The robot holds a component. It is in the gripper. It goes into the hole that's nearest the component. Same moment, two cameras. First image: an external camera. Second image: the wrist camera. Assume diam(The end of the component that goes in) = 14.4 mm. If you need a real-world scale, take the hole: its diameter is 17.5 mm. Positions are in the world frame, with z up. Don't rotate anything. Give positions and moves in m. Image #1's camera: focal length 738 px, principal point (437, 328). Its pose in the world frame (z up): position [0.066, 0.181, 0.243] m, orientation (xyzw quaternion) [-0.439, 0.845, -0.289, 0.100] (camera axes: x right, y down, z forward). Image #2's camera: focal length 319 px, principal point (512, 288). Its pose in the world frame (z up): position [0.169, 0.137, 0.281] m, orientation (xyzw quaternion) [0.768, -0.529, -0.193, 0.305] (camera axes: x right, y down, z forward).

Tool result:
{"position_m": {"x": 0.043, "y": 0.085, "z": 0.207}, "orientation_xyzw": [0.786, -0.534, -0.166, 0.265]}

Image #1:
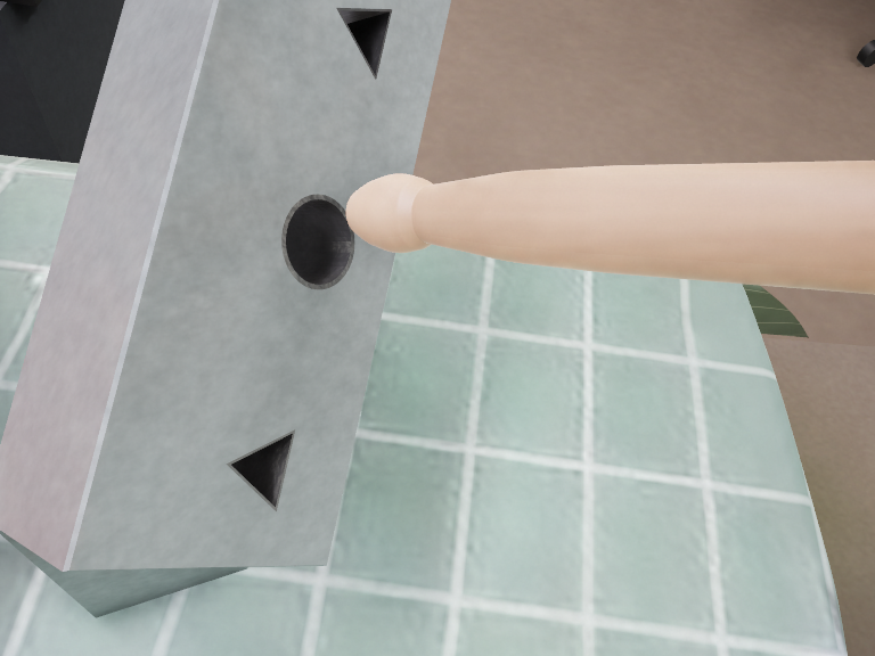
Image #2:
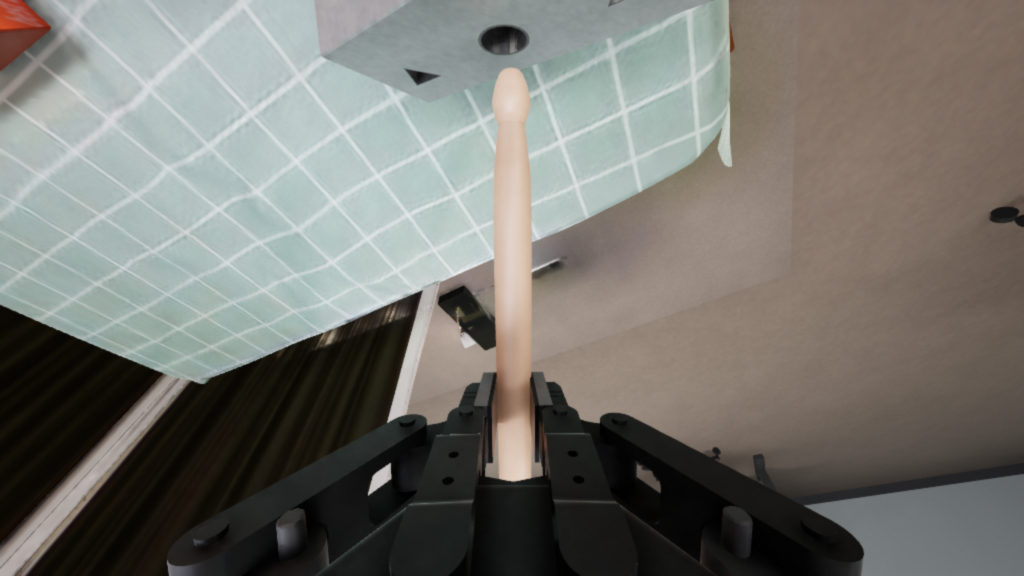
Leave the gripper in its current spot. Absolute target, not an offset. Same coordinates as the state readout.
{"x": 0.043, "y": 0.085, "z": 0.207}
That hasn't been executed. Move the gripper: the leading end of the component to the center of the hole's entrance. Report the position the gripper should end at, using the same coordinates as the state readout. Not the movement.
{"x": 0.049, "y": 0.090, "z": 0.195}
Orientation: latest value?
[0.786, -0.534, -0.166, 0.265]
